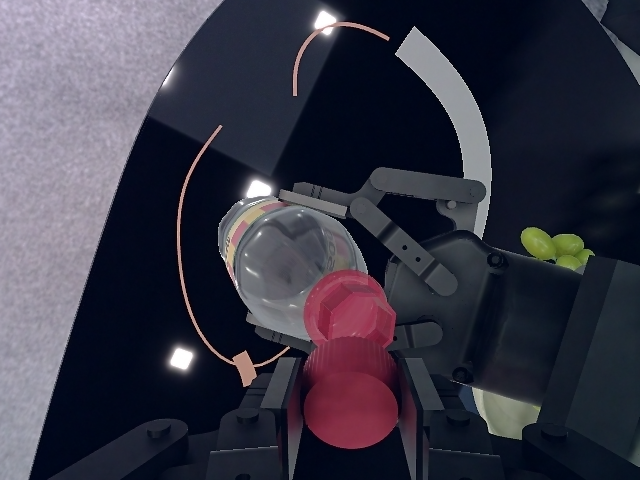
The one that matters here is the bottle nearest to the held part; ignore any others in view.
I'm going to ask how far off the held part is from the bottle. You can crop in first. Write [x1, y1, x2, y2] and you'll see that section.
[230, 220, 480, 470]
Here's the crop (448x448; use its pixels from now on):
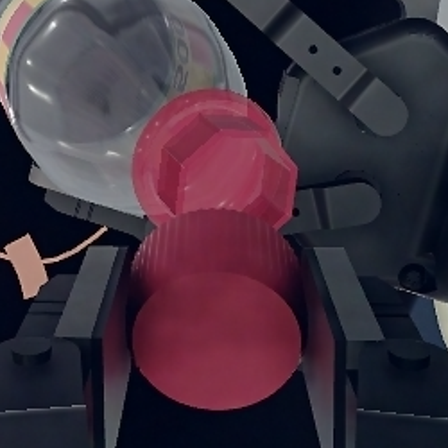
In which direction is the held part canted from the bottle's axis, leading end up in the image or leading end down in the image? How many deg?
12° up
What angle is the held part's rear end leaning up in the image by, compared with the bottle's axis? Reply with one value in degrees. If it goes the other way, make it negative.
-12
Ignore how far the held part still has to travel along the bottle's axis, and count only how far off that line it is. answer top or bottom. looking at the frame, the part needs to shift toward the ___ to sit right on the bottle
top
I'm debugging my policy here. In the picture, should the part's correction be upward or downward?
Upward
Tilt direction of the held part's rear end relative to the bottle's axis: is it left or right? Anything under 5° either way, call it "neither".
Left
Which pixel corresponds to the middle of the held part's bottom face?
(215,282)
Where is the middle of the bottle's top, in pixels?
(238,191)
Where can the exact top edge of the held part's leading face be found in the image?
(216,207)
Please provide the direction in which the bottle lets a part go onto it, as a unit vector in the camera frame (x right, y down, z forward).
[-0.28, -0.14, 0.95]
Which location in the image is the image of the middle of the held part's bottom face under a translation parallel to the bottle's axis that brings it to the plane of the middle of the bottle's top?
(200,263)
